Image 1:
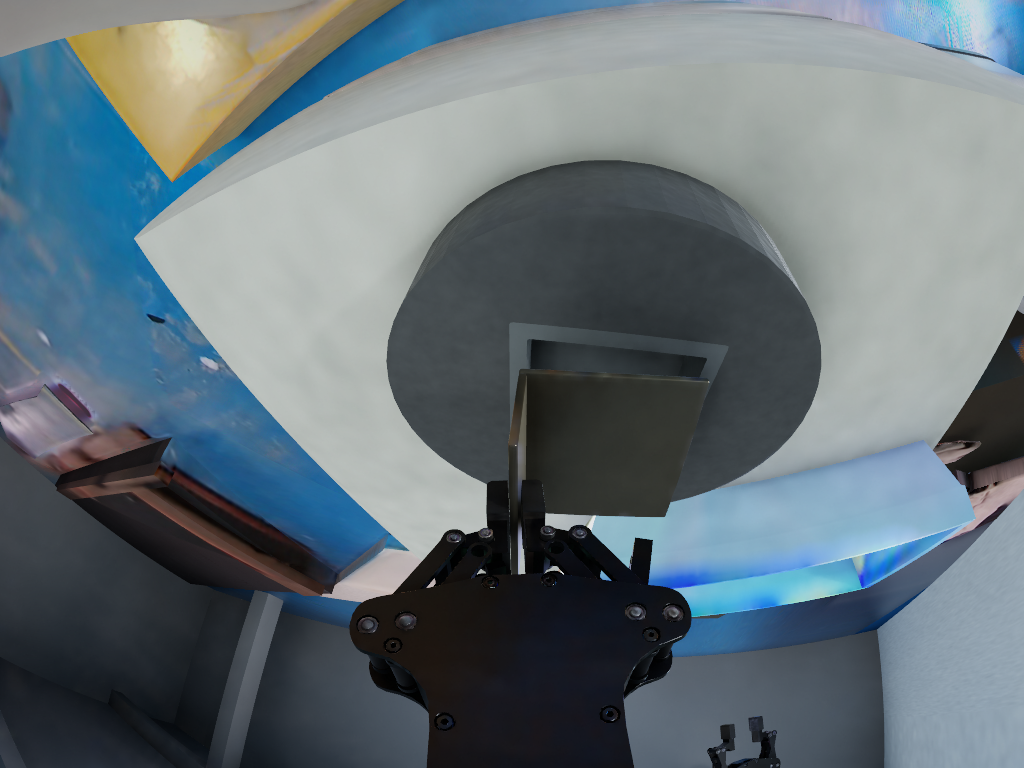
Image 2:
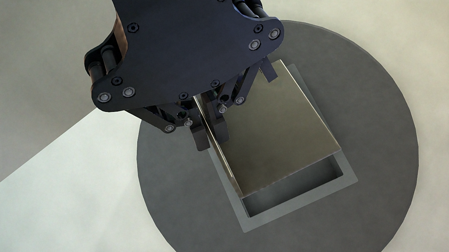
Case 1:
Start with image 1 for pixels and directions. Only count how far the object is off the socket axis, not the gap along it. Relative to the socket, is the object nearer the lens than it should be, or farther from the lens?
Nearer
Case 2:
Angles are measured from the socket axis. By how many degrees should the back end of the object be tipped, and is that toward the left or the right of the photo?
3.7°, toward the left.
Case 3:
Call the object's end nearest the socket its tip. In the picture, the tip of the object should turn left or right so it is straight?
right
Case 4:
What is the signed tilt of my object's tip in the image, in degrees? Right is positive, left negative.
-3.7°
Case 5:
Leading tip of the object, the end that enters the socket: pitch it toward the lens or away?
Toward the lens
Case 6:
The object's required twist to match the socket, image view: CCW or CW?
CW
